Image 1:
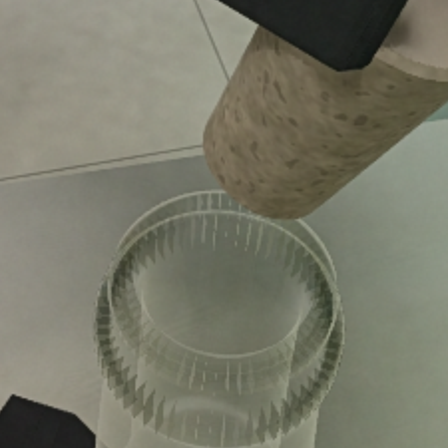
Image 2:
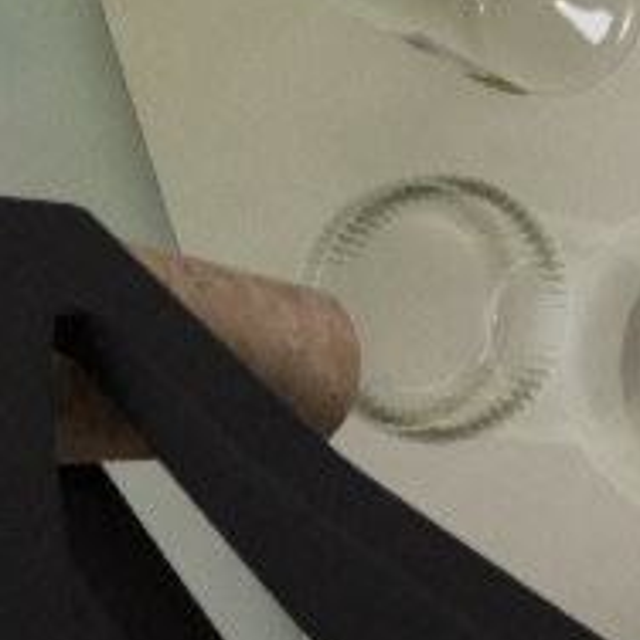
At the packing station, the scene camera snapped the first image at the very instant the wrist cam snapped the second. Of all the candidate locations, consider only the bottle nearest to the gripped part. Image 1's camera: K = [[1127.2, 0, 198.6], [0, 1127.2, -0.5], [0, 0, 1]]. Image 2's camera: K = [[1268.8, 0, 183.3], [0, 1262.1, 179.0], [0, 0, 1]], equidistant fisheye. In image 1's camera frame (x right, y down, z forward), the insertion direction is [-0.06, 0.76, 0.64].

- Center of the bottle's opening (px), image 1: [224, 272]
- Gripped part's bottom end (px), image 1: [263, 162]
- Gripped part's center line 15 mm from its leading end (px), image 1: [322, 90]
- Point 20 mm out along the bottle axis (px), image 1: [237, 163]
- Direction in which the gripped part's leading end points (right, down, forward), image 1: [-0.40, 0.63, 0.66]
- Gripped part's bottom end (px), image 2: [314, 371]
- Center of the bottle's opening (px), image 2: [393, 301]
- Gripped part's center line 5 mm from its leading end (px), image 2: [274, 367]
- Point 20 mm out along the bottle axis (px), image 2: [292, 284]
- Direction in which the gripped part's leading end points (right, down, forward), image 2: [0.86, 0.16, 0.48]
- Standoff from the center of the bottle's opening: 11.8 mm
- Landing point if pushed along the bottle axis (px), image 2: [372, 375]
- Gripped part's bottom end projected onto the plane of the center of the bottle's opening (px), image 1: [254, 224]
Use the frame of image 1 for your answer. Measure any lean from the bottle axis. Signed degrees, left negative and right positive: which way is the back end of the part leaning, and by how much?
+21°
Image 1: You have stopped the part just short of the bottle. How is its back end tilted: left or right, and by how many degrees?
Right, 21°
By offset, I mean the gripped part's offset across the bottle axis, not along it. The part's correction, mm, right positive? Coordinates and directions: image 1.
-2.9 mm
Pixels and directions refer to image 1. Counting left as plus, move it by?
2.9 mm
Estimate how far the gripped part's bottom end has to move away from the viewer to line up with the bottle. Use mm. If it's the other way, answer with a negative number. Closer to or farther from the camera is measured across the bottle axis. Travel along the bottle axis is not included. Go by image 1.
-8.0
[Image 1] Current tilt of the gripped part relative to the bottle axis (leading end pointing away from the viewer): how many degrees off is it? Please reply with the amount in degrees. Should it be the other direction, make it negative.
3
